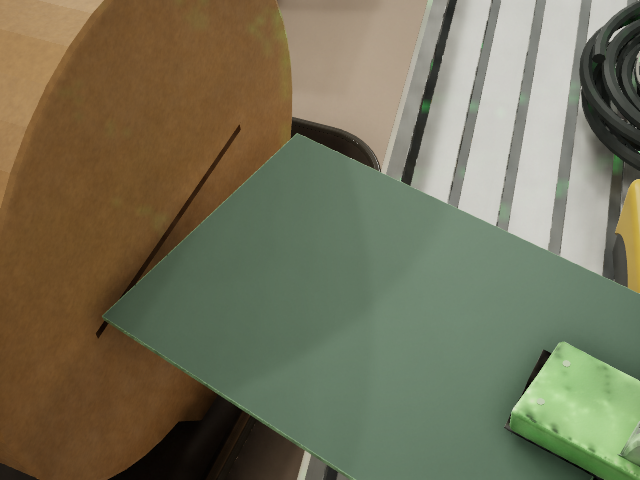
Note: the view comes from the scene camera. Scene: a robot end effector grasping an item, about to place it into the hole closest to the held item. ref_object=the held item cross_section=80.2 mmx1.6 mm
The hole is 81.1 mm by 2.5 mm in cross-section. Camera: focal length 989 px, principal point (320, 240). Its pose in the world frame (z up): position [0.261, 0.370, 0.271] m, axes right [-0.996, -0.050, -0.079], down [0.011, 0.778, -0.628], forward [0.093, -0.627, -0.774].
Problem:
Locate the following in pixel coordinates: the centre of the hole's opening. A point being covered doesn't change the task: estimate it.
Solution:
(174, 223)
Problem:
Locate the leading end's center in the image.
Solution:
(206, 219)
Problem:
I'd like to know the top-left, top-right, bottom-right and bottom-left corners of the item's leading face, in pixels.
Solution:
(101, 315), (296, 132), (297, 136), (103, 319)
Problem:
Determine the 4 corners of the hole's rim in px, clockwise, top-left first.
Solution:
(239, 123), (240, 129), (98, 339), (95, 333)
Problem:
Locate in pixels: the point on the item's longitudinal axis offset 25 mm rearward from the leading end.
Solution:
(277, 258)
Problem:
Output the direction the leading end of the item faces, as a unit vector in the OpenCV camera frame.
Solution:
[-0.79, -0.42, 0.44]
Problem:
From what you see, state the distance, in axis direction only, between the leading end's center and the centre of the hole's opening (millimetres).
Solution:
11.4
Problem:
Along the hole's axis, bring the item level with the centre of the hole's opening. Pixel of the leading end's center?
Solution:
(170, 208)
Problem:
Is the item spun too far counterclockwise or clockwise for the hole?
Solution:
Clockwise
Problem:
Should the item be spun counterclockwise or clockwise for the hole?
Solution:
Counterclockwise
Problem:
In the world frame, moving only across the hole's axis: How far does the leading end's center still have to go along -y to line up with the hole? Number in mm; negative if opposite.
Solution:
-0.4
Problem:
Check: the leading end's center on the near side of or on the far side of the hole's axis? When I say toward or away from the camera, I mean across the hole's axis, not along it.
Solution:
Near side
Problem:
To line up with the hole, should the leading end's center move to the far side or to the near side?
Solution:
Far side
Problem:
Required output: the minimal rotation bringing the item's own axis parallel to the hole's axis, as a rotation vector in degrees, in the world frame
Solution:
[0, -1, 13]
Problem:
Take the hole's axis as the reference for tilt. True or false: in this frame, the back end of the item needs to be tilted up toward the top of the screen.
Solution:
True
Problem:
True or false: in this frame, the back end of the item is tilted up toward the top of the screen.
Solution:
False
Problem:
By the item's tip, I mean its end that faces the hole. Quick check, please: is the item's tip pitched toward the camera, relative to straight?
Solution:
No
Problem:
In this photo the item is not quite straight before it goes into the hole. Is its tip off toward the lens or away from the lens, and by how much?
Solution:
Away from the lens, 8.1°
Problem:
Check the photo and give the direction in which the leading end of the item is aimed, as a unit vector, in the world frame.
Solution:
[0.83, -0.56, -0.02]
